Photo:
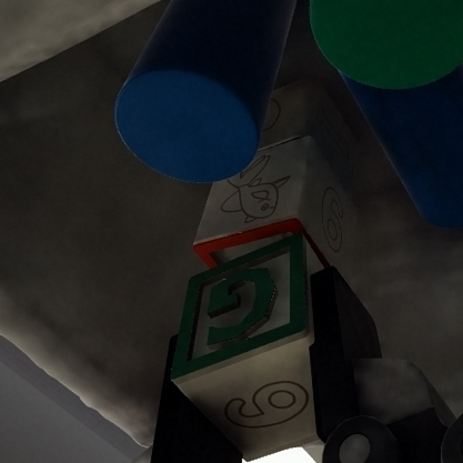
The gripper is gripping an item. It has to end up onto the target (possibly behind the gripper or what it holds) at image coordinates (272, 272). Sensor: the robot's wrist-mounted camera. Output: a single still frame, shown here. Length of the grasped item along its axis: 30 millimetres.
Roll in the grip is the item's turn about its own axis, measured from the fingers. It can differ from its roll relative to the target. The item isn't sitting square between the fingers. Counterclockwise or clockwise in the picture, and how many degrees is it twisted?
Clockwise, 3°

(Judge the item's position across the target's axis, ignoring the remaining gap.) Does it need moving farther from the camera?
No.

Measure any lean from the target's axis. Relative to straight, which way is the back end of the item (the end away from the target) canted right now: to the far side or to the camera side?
Camera side

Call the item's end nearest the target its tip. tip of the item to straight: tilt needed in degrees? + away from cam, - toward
-12°

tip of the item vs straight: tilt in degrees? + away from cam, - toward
+12°

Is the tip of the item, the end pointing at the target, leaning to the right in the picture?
No

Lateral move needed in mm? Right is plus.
-2 mm

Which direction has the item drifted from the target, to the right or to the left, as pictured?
It has drifted to the right.

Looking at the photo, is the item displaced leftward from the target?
No
